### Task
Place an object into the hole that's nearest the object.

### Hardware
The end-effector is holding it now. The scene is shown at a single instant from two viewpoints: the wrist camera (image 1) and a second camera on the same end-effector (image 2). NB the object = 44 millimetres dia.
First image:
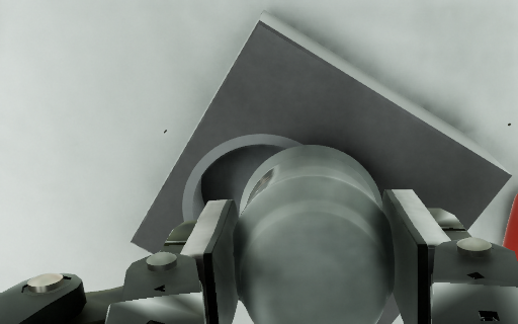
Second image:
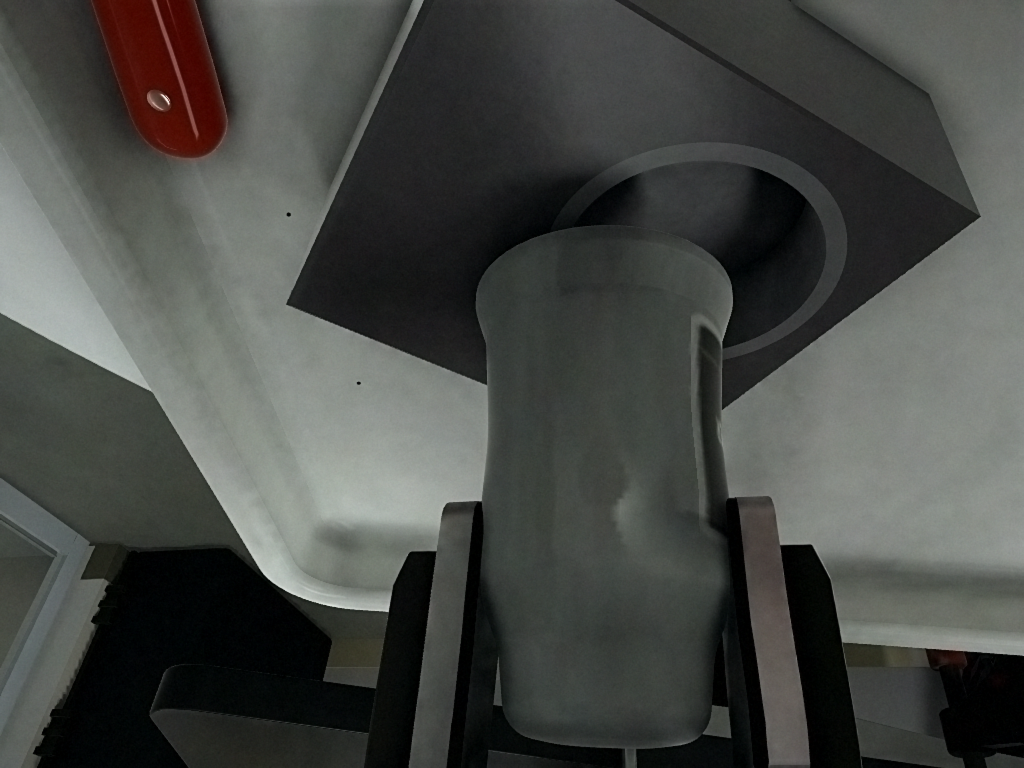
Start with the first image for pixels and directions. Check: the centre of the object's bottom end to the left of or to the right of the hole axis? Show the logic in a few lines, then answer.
Leading end at [310, 215], hole at [262, 211]
Gap along the axis ≈ 6.3 mm
Pushed straight in, it lands at [309, 206]
Its miss has a component of 47.6 px to the right
Scale that way ≈ 3.11 px/mm
Offset = 47.6 / 3.11 = 15.3 mm
So: right

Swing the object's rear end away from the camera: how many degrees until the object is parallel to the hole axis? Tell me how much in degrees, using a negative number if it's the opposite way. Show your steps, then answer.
If it were straight, the object would be seen about 25° from end-on
It's seen about 11° from end-on
Its rear end leans 25 - 11 = 14° nearer to the camera, so its leading end points further from the camera
So: 14

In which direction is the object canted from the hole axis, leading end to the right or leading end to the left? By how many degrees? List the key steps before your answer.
Leading end at [310, 215]
50 mm back along its center line: [312, 259]
If it were straight, that would be at [319, 307]
The difference has a component of 7.4 px to the left
At about 4.43 px/mm, that's 7.4 / 4.43 = 1.7 mm
Its rear end leans asin(1.7 / 50) = 2° that way, so its leading end points to the right
So: 2° right

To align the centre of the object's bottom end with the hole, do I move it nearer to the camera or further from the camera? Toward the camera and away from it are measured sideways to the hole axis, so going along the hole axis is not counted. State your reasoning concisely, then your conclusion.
The first image: leading end at [310, 215], hole at [262, 211]
The second image: leading end at [601, 298], hole at [690, 268]
Let g be the gap along the axis, d the offset away from the first image's camera, and s the offset to the right in the first image
s ≈ 15.3 mm
In the first image it looks -0.2 mm out along the axis: 0.42 g + 0.91 d - 0.09 s = -0.2
In the second image it looks 3.6 mm out along the axis: 0.68 g - 0.72 d - 0.12 s = 3.6
Solving: g = 6.3 mm, d = -1.6 mm
So: further
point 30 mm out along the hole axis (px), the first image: [258, 256]
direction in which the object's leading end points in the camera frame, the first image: [0.08, -0.11, 0.99]
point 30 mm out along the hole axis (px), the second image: [699, 403]
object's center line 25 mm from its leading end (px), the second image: [603, 430]
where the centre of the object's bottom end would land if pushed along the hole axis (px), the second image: [602, 273]
